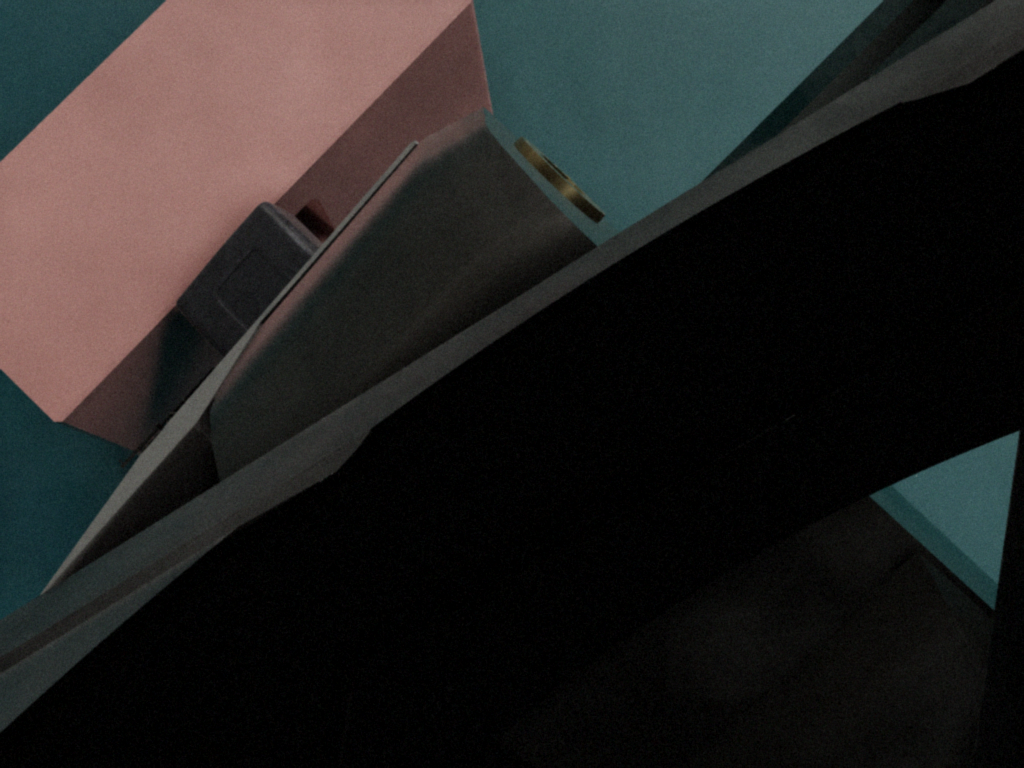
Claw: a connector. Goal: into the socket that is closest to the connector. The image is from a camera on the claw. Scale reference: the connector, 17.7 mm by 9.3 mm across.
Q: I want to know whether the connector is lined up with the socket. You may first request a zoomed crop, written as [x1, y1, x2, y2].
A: [0, 0, 480, 480]
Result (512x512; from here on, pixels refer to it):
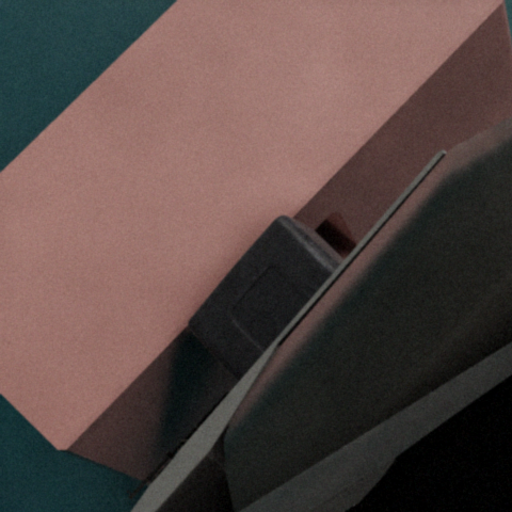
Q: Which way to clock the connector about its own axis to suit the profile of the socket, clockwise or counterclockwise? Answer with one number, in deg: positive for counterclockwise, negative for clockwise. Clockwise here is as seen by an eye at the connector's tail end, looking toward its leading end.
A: -14.3
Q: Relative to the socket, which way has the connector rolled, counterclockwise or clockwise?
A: Counterclockwise
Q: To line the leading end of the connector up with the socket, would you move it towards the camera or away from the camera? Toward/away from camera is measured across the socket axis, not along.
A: Away
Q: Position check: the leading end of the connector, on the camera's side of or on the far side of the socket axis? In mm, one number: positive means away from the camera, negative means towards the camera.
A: -14.1
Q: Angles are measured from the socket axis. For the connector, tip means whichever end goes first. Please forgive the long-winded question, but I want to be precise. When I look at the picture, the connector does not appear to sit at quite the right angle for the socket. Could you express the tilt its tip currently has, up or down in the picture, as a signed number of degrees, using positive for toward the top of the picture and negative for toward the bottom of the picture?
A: +3.4°
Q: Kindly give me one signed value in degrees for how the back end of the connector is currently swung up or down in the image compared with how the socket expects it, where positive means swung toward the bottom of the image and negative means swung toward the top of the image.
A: +3.4°
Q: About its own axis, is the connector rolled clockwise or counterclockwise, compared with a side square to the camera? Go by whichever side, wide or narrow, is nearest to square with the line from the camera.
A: Counterclockwise
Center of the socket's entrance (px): [290, 290]
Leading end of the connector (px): [248, 274]
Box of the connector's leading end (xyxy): [179, 209, 314, 333]
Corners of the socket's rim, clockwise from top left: [336, 207], [361, 248], [247, 367], [210, 337]
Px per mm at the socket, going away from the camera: 3.4
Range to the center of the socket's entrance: 15.2 cm
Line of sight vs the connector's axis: 63.1°
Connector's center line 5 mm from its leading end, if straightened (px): [278, 300]
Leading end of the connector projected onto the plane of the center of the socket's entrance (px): [240, 266]
